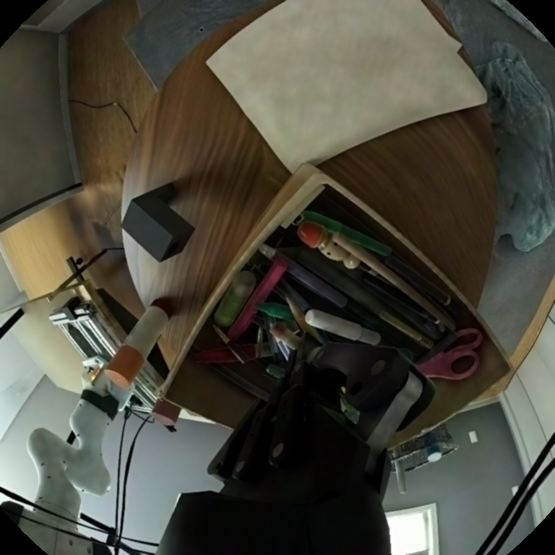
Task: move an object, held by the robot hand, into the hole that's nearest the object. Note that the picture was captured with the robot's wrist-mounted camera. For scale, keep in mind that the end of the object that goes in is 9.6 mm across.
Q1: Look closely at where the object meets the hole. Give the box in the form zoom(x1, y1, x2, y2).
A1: zoom(120, 230, 290, 400)
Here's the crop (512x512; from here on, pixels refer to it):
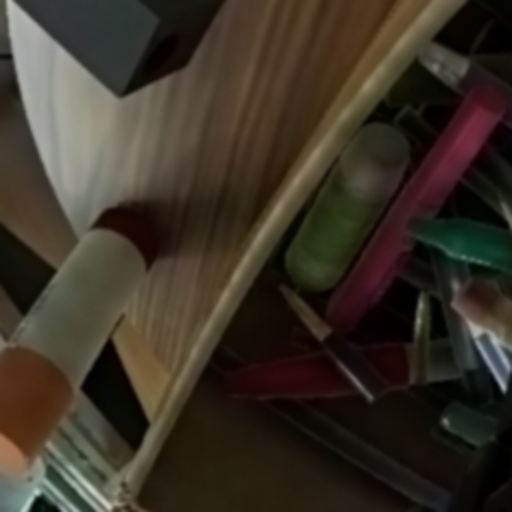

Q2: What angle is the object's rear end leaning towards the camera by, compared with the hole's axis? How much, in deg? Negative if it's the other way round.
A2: -2

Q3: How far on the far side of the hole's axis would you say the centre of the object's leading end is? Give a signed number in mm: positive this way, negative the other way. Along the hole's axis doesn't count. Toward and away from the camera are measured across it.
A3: 5.8

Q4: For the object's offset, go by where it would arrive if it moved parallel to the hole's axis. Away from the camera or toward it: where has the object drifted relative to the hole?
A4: Away from it
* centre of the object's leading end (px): (462, 289)
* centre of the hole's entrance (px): (160, 55)
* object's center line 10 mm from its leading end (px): (497, 315)
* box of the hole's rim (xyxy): [143, 35, 177, 74]
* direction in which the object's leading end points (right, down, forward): [-0.78, -0.62, -0.09]
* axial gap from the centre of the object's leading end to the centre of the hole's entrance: 83.6 mm
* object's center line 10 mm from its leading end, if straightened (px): (497, 316)
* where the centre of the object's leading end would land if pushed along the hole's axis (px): (171, 54)
